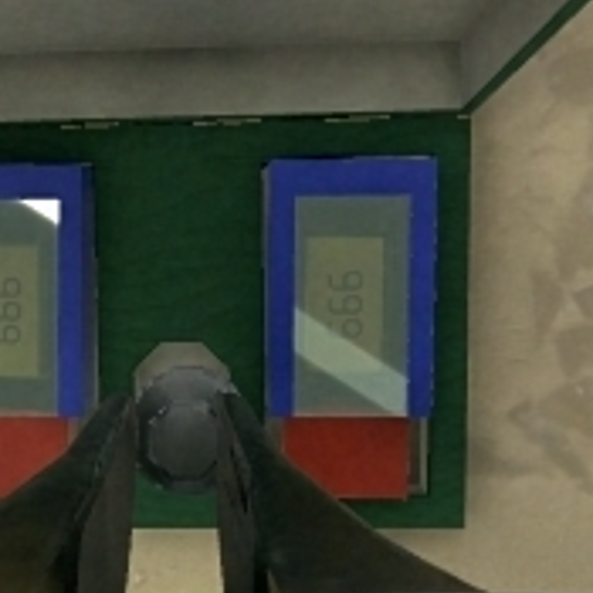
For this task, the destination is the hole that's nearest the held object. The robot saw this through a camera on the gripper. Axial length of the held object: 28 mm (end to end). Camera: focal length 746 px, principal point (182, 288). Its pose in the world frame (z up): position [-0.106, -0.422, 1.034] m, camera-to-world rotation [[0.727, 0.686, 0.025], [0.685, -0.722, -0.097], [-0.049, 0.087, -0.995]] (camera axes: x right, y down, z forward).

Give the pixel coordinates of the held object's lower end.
(189, 424)
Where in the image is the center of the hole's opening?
(181, 389)
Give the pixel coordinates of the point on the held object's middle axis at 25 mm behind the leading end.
(186, 440)
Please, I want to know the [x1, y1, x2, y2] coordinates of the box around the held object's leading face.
[130, 365, 248, 484]
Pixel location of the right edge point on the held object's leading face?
(248, 425)
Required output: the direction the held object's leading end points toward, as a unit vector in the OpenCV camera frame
[0.03, 0.07, 1.00]
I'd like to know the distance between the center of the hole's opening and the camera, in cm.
23.0 cm
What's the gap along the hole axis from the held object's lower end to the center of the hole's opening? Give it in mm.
Unclear when looking along the axis: roughly 57 to 81 mm. A side view would help.
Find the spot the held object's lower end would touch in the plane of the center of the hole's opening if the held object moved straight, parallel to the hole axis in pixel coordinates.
(197, 368)
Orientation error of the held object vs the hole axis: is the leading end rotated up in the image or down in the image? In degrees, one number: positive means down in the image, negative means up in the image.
9
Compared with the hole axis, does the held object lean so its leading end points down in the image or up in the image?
down
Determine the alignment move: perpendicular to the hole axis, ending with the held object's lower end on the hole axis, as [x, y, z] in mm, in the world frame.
[0.8, -8.2, 0.0]
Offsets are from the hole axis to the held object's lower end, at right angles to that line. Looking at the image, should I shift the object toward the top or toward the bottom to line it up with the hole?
Shift it toward the bottom of the image.
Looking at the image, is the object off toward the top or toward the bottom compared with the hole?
It's off toward the top of the image.
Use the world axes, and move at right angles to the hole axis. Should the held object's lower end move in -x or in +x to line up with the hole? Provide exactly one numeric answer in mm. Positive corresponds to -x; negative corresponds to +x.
-0.8
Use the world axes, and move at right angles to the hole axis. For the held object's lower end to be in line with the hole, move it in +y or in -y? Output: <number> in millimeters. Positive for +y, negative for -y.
-8.2
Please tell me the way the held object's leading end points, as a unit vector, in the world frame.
[0.09, -0.12, -0.99]
